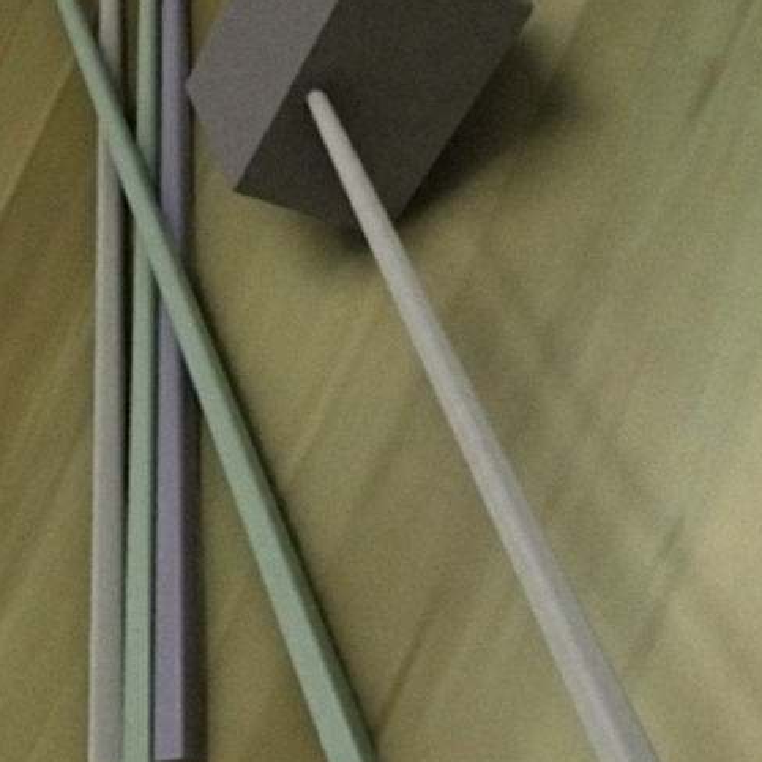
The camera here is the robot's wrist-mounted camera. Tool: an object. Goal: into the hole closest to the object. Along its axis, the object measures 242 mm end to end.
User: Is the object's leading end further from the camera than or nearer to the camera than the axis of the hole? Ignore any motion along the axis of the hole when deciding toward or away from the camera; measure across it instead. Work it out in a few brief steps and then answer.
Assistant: Leading end at [316, 97], hole at [318, 105]
Gap along the axis ≈ 1.4 mm
Pushed straight in, it lands at [313, 92]
Its miss has a component of 13.9 px nearer to the camera
Scale that way ≈ 4.33 px/mm
Offset = 13.9 / 4.33 = 3.2 mm
Answer: Nearer

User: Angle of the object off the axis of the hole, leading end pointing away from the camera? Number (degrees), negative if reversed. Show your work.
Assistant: Leading end at [316, 97]
50 mm back along its center line: [389, 253]
If it were straight, that would be at [404, 286]
The difference has a component of 32.8 px nearer to the camera
At about 3.89 px/mm, that's 32.8 / 3.89 = 8.4 mm
Its tail end leans asin(8.4 / 50) = 10° that way, so its leading end points further from the camera
Answer: 10

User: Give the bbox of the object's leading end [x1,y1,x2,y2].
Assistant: [305, 87, 326, 106]

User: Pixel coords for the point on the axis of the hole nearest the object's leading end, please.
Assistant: [320, 110]
